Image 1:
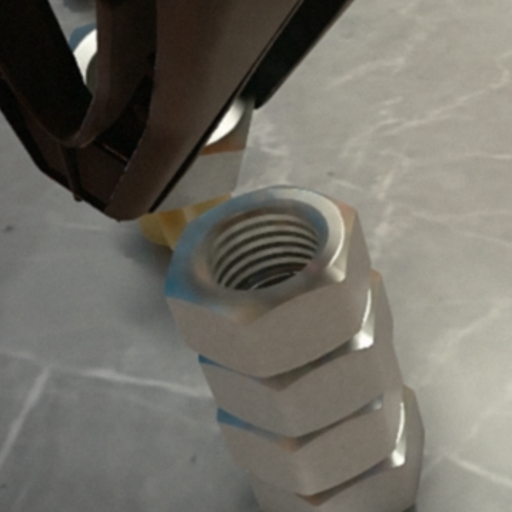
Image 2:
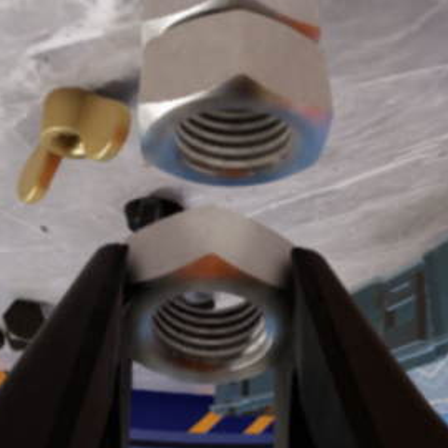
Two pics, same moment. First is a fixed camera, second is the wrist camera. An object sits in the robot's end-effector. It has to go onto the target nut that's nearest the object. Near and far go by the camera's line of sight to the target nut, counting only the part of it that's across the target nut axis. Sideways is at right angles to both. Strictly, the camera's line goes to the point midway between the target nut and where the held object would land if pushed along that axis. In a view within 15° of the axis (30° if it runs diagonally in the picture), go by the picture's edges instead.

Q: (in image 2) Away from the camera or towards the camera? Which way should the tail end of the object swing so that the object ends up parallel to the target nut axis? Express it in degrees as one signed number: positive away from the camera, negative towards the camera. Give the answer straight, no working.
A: 27

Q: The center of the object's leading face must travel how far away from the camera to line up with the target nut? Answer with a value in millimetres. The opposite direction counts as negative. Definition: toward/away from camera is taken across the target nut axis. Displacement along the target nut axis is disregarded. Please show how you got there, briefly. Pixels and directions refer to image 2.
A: Image 2: leading end at (208, 271), target nut at (231, 147)
Image 1: leading end at (152, 138), target nut at (261, 242)
Let g be the gap along the axis, d the offset away from image 2's camera, and s the offset to the right in image 2
s ≈ -2.9 mm
In image 2 it looks 17.6 mm out along the axis: 0.86 g + 0.51 d + 0.01 s = 17.6
In image 1 it looks -8.9 mm across the axis (right is positive): -0.66 d - 0.75 s = -8.9
Solving: g = 10.5 mm, d = 16.8 mm
Answer: -16.8
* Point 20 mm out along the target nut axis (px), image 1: (221, 120)
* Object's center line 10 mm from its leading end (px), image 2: (207, 324)
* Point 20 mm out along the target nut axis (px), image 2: (231, 305)
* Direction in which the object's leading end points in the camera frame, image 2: [-0.03, -0.42, 0.90]
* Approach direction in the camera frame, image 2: [0.00, -0.79, 0.61]
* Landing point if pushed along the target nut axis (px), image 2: (209, 205)
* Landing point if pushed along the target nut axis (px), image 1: (175, 198)

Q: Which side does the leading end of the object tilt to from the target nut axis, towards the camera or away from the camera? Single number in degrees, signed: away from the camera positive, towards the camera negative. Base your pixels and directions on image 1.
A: 22
